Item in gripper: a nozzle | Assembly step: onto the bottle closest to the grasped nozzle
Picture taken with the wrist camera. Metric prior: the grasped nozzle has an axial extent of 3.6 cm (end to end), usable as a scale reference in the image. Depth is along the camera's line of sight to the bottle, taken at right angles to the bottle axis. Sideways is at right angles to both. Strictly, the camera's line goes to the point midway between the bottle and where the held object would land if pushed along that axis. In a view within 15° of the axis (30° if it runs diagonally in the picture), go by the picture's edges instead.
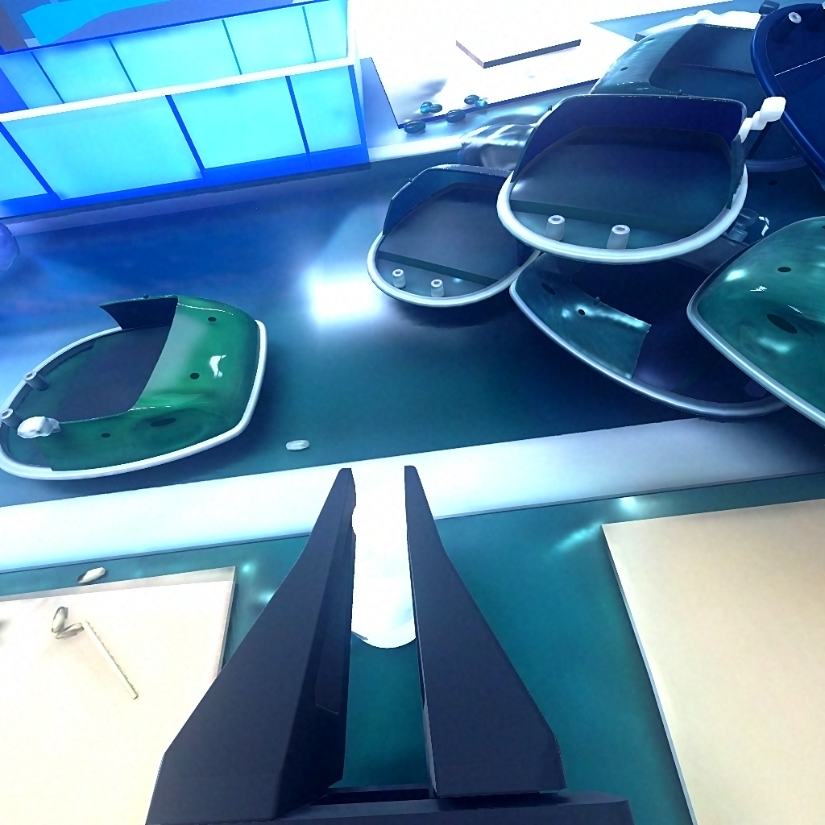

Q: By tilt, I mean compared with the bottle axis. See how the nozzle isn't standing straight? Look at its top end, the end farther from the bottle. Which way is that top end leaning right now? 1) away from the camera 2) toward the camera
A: 2
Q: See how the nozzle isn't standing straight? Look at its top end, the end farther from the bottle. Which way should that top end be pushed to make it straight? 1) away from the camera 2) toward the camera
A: 1
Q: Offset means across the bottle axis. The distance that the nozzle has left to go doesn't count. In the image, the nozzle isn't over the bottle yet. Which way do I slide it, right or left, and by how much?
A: Left, 8.5 mm
